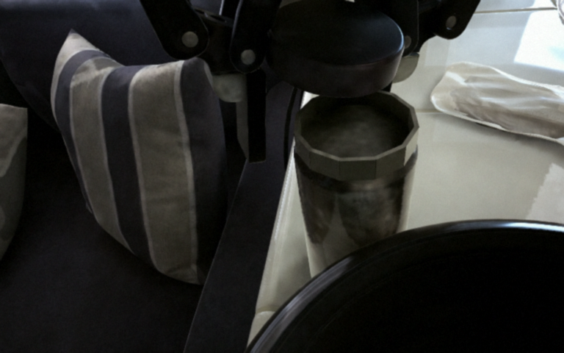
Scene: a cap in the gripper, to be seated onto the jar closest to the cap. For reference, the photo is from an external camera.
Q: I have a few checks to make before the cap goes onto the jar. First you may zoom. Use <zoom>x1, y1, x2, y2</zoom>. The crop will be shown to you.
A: <zoom>220, 0, 490, 270</zoom>
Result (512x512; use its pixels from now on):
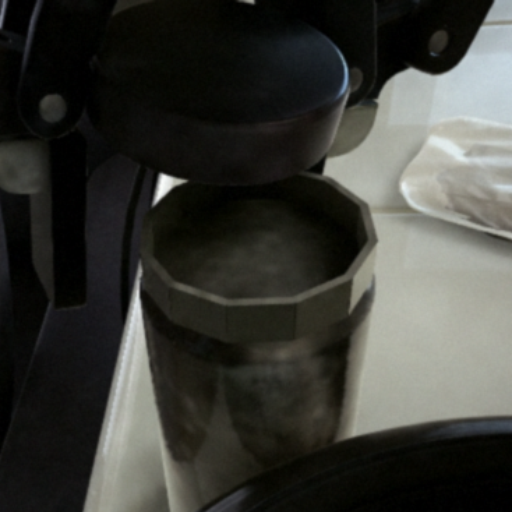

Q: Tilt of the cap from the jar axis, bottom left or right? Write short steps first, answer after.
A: Bottom at [209, 110]
10 mm back along its center line: [219, 58]
If it were straight, that would be at [207, 56]
The difference has a component of 11.7 px right
At about 5.96 px/mm, that's 11.7 / 5.96 = 2.0 mm
Its back end leans asin(2.0 / 10) = 12° that way, so its bottom points left
Answer: Left

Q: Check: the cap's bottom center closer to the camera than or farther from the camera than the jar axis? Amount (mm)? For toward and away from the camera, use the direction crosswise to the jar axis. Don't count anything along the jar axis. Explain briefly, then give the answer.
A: Bottom at [209, 110], jar at [254, 228]
Gap along the axis ≈ 9.6 mm
Pushed straight on, it lands at [211, 157]
Its miss has a component of 72.4 px farther from the camera
Scale that way ≈ 3.19 px/mm
Offset = 72.4 / 3.19 = 22.7 mm
Answer: Farther, 22.7 mm

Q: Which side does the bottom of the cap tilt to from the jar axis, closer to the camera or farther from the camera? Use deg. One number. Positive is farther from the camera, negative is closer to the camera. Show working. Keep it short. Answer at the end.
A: Bottom at [209, 110]
10 mm back along its center line: [219, 58]
If it were straight, that would be at [207, 56]
The difference has a component of 1.3 px closer to the camera
At about 2.57 px/mm, that's 1.3 / 2.57 = 0.5 mm
Its back end leans asin(0.5 / 10) = 3° that way, so its bottom points farther from the camera
Answer: 3
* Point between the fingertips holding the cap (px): [165, 275]
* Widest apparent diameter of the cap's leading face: 250 px
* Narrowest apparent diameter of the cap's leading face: 134 px
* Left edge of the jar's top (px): [138, 233]
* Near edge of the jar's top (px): [259, 307]
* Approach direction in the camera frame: [0.12, 0.71, 0.69]
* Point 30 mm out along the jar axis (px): [255, 50]
